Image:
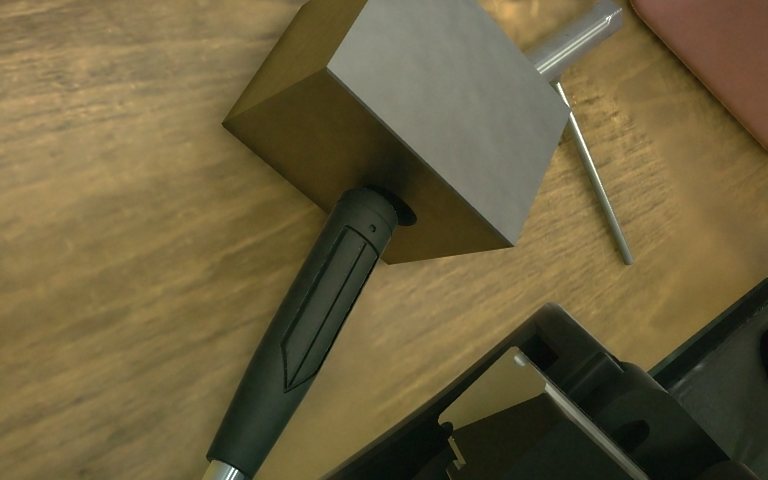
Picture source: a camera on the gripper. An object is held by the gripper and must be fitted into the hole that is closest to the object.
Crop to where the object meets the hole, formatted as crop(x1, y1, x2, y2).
crop(190, 110, 470, 390)
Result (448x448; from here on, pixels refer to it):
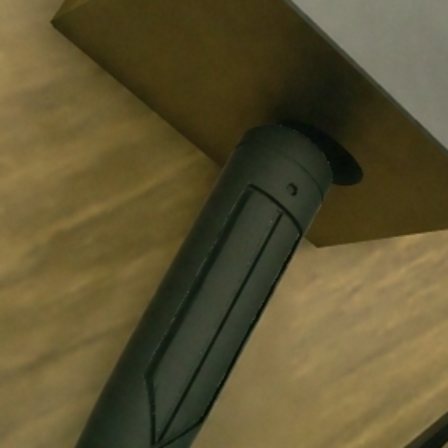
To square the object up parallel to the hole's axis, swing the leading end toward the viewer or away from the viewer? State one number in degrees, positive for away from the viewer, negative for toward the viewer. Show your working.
If it were straight, the object would be seen about 63° from end-on
It's seen about 57° from end-on
Its back end leans 63 - 57 = 6° toward the viewer, so its leading end points away from the viewer
Answer: -6
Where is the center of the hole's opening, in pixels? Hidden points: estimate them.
(316, 153)
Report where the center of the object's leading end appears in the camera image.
(292, 151)
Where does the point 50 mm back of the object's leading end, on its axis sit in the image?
(163, 384)
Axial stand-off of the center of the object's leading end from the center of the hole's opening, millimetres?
2.0 mm
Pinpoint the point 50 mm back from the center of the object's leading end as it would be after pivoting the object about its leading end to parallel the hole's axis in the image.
(162, 394)
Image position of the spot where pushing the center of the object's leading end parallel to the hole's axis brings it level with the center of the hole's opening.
(297, 142)
